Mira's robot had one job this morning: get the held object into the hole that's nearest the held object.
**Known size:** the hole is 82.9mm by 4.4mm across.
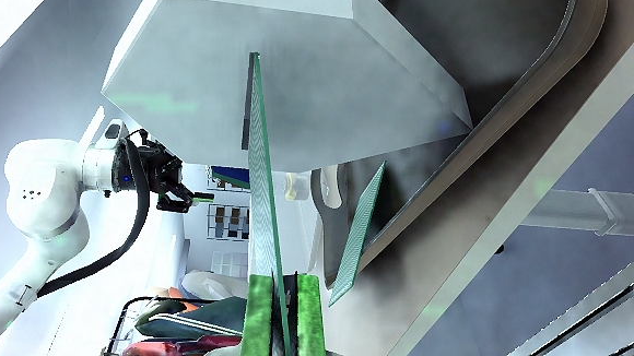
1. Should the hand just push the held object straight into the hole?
Not yet. Tilt the held object's back end 7 deg left and 3 deg away from the camera, pivoting on its leading end. Shift the held object 1.8 mm left and 6.9 mm away from the camera. Then push it straight in.
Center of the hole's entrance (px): (248,109)
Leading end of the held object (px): (252,111)
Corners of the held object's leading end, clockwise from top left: (254,51), (258,51), (250,155), (247,155)
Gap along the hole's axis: 6.7 mm
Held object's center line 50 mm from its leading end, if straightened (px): (244,200)
